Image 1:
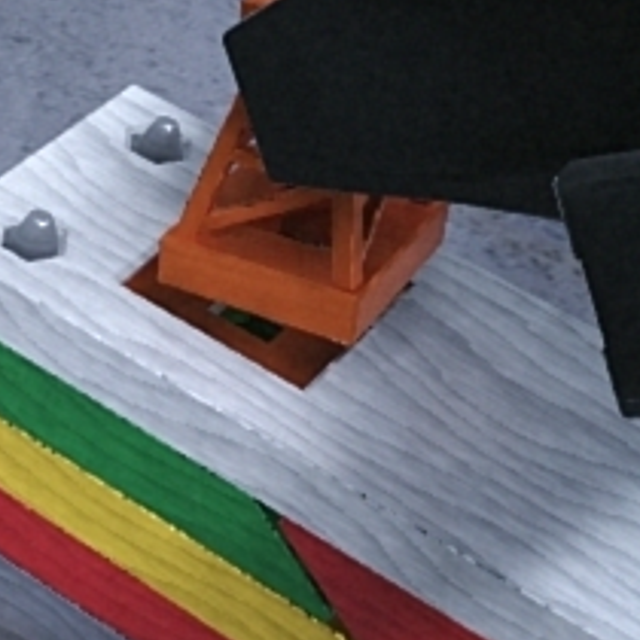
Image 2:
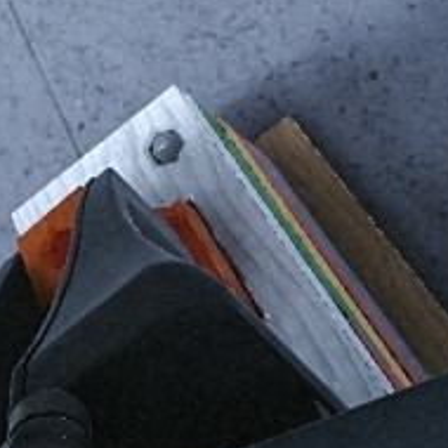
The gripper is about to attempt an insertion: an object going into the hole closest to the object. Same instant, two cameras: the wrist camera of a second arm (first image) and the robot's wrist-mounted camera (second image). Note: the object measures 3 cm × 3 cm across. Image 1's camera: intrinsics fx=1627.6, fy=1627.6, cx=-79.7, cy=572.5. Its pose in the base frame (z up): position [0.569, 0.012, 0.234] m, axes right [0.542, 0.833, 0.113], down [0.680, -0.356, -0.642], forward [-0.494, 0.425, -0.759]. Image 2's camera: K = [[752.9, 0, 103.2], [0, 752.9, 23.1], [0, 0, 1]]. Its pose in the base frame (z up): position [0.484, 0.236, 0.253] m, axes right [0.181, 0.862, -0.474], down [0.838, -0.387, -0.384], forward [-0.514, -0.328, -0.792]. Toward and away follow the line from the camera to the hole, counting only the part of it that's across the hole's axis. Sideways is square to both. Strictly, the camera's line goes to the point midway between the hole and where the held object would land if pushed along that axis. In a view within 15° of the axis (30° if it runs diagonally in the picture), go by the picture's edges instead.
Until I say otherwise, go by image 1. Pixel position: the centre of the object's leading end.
(300, 265)

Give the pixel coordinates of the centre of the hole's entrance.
(264, 281)

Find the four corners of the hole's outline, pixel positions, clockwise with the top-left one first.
(114, 279), (229, 186), (410, 284), (304, 390)

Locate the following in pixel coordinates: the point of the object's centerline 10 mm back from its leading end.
(307, 203)

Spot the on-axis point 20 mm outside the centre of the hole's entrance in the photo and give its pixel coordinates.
(304, 167)

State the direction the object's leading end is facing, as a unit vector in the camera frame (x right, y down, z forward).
[0.06, 0.72, 0.69]

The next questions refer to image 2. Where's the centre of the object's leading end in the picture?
(175, 303)

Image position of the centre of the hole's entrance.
(170, 293)

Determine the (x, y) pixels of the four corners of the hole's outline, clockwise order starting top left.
(86, 273), (189, 194), (266, 317), (149, 401)

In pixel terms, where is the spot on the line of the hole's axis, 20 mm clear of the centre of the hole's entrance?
(131, 284)

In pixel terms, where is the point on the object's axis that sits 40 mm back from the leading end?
(64, 248)

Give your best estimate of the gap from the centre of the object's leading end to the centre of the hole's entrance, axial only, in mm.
4.6 mm

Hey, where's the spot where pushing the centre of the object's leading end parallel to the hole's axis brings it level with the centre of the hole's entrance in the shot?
(183, 305)

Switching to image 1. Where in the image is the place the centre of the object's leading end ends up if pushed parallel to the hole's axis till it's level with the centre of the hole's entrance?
(291, 290)

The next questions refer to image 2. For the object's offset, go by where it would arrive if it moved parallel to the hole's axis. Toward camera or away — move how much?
3.6 mm away from the camera.

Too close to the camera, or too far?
Too close.

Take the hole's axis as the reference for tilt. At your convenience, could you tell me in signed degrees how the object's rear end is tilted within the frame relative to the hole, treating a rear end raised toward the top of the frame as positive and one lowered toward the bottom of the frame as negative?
+7°

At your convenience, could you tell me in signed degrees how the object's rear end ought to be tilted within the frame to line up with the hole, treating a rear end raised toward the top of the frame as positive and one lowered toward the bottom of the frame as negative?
-7°

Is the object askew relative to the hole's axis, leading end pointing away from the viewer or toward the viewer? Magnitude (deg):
Toward, 9 degrees

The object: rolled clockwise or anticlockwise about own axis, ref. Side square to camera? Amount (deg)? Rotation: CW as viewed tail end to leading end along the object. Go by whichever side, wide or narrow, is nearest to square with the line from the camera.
Clockwise, 32 degrees

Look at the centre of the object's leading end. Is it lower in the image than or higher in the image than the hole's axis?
Lower

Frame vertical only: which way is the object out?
Toward the bottom

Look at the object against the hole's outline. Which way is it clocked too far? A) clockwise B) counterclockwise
B

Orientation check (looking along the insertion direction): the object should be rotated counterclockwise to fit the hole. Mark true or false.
False
